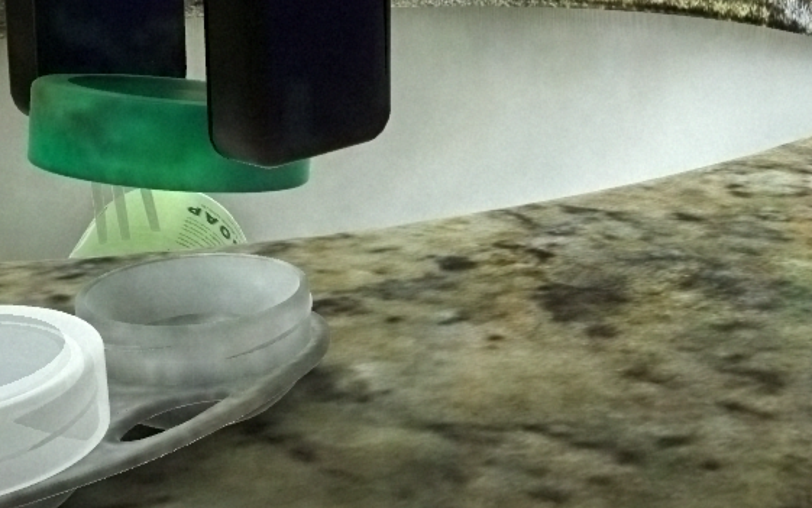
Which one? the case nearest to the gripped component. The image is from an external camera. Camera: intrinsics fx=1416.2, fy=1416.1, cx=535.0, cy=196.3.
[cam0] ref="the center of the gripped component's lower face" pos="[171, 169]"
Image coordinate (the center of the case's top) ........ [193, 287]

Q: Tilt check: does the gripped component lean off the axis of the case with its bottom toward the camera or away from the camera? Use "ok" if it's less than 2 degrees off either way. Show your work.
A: Bottom at [171, 169]
10 mm back along its center line: [178, 80]
If it were straight, that would be at [164, 81]
The difference has a component of 1.6 px away from the camera
At about 1.68 px/mm, that's 1.6 / 1.68 = 1.0 mm
Its tail end leans asin(1.0 / 10) = 6° that way, so its bottom points toward the camera
Answer: toward
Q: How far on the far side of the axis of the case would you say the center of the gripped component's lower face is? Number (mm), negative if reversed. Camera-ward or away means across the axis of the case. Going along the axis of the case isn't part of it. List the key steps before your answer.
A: Bottom at [171, 169], case at [193, 287]
Gap along the axis ≈ 15.0 mm
Pushed straight on, it lands at [181, 294]
Its miss has a component of 5.6 px toward the camera
Scale that way ≈ 2.79 px/mm
Offset = 5.6 / 2.79 = 2.0 mm
Answer: -2.0
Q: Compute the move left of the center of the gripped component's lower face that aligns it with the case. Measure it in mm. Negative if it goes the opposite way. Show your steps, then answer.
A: Bottom at [171, 169], case at [193, 287]
Gap along the axis ≈ 15.0 mm
Pushed straight on, it lands at [181, 294]
Its miss has a component of 12.3 px left
Scale that way ≈ 8.86 px/mm
Offset = 12.3 / 8.86 = 1.4 mm
Answer: -1.4
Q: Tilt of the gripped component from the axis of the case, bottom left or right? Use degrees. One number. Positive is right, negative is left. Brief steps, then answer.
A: Bottom at [171, 169]
10 mm back along its center line: [178, 80]
If it were straight, that would be at [164, 81]
The difference has a component of 13.7 px right
At about 9.27 px/mm, that's 13.7 / 9.27 = 1.5 mm
Its tail end leans asin(1.5 / 10) = 9° that way, so its bottom points left
Answer: -9
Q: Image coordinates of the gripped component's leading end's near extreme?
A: [175, 192]
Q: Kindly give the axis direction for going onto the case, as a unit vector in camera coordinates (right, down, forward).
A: [0.01, 0.96, 0.27]
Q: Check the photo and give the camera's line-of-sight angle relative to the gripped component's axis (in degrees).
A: 81 degrees
